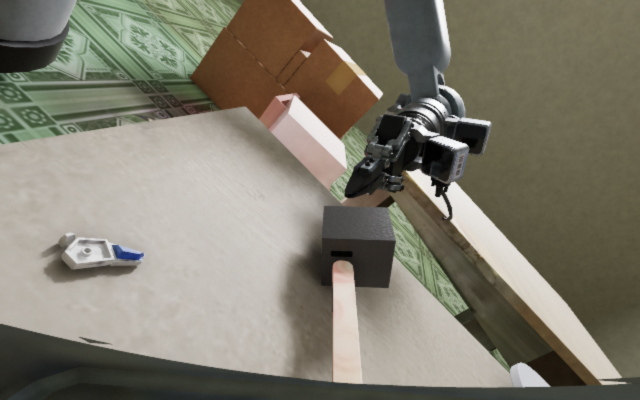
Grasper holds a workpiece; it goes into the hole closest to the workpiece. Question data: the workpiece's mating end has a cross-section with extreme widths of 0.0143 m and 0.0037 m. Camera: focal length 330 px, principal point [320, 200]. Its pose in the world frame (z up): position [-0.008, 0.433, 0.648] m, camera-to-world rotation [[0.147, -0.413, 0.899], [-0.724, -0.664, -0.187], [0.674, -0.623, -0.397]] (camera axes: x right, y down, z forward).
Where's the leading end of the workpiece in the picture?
[342, 262]
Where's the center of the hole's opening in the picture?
[341, 253]
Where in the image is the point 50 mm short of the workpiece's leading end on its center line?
[344, 316]
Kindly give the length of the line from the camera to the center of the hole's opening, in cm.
24.6 cm
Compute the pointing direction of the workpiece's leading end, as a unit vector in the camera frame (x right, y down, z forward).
[0.04, -0.47, 0.88]
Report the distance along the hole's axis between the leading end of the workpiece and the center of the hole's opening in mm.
7.2 mm
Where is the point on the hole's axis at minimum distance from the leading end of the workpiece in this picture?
[341, 260]
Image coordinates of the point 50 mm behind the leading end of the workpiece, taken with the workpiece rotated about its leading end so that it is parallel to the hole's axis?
[343, 318]
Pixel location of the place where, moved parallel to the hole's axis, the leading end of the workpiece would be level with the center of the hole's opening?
[342, 255]
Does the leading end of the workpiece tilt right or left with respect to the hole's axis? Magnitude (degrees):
0 deg
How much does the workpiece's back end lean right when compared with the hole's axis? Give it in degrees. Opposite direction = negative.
0
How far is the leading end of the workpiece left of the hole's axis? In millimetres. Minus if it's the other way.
-0.6
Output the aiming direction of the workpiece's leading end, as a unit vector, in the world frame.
[0.99, 0.12, -0.03]
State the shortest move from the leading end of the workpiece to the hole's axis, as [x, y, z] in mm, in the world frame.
[-0.2, 1.6, 0.8]
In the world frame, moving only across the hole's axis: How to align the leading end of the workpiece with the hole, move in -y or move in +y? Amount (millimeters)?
+y, 1.6 mm
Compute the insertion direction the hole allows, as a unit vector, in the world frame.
[0.99, 0.14, 0.00]
